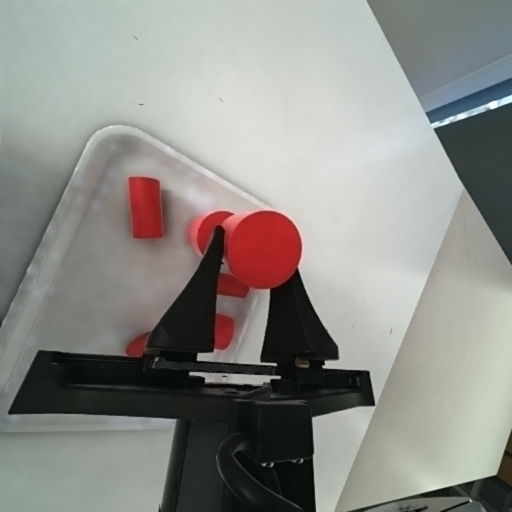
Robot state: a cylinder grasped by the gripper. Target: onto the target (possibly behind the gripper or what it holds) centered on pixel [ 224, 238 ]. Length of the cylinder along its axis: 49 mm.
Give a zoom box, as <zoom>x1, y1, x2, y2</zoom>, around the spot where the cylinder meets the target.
<zoom>130, 160, 300, 330</zoom>
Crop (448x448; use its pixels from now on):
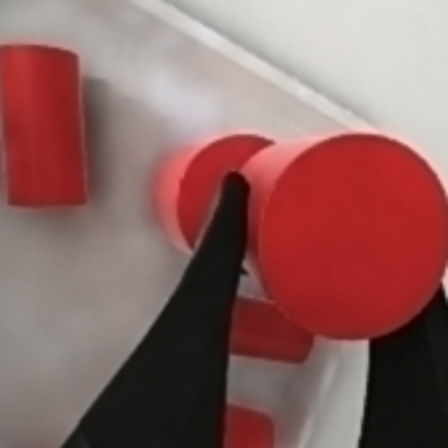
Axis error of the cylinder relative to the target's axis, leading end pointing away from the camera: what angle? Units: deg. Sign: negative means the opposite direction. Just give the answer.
8
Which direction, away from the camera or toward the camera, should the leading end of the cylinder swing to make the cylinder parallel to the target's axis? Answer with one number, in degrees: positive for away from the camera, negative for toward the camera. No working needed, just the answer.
-8
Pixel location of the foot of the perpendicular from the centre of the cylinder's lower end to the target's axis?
(269, 209)
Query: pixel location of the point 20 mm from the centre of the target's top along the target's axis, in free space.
(270, 209)
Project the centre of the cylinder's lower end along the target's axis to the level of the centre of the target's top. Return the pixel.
(277, 212)
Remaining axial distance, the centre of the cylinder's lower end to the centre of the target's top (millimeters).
Hard to tell from this far: roughly 3 to 22 mm. A closer look would help.
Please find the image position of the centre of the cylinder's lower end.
(301, 216)
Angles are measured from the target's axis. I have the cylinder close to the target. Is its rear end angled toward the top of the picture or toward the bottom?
Bottom
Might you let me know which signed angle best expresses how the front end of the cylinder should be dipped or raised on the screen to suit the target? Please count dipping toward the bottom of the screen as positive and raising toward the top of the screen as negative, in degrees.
+3°
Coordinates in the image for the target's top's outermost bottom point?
(237, 275)
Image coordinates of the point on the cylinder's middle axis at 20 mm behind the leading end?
(321, 224)
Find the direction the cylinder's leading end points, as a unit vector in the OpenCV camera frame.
[-0.31, -0.16, 0.94]
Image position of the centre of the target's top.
(248, 205)
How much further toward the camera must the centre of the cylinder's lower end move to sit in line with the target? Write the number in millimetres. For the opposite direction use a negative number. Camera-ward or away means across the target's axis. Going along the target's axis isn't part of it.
10
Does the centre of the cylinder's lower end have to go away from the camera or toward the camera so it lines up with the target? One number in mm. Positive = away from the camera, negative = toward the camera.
-10
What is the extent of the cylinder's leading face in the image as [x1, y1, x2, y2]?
[224, 139, 371, 291]
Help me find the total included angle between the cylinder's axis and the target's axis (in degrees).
9
